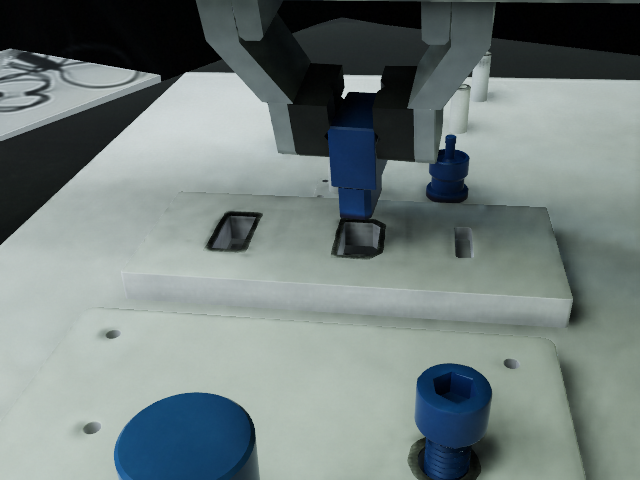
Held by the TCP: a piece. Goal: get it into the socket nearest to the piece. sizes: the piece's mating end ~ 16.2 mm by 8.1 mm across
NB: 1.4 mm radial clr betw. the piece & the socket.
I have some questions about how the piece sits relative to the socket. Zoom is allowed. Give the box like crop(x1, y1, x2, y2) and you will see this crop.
crop(240, 90, 520, 370)
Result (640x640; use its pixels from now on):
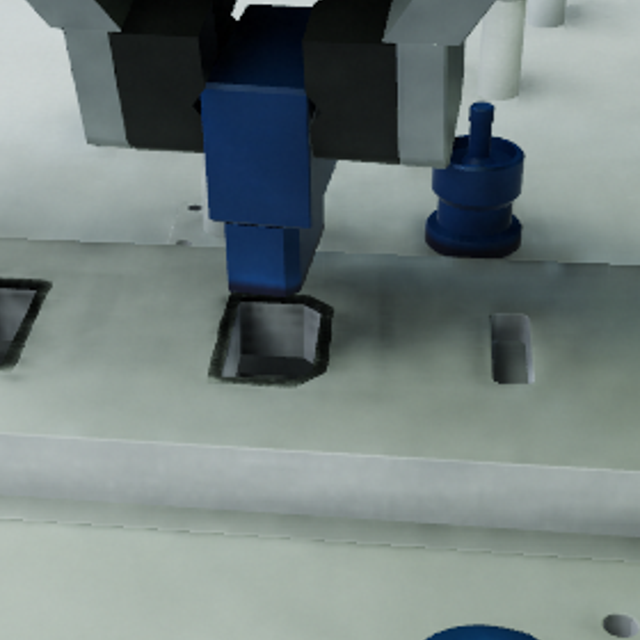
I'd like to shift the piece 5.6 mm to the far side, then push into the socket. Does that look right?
Not yet. Swing the piece's top 2 degrees right and 6 degrees to the far side, pivoting on its lower end. Twist it 7 degrees counterclockwise, as seen from its top. Then make that move, and guide it straight in.
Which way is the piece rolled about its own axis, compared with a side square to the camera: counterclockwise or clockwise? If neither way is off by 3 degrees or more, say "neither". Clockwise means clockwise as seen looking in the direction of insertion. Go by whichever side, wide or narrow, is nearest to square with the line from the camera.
Clockwise
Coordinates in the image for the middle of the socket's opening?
(274, 336)
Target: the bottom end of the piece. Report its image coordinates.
(278, 256)
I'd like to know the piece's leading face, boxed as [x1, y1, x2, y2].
[228, 217, 326, 298]
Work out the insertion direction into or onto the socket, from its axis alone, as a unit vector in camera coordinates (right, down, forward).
[0.03, 0.87, 0.50]
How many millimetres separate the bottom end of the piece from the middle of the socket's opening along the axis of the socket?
14.1 mm
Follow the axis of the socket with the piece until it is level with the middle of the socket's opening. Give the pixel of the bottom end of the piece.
(278, 359)
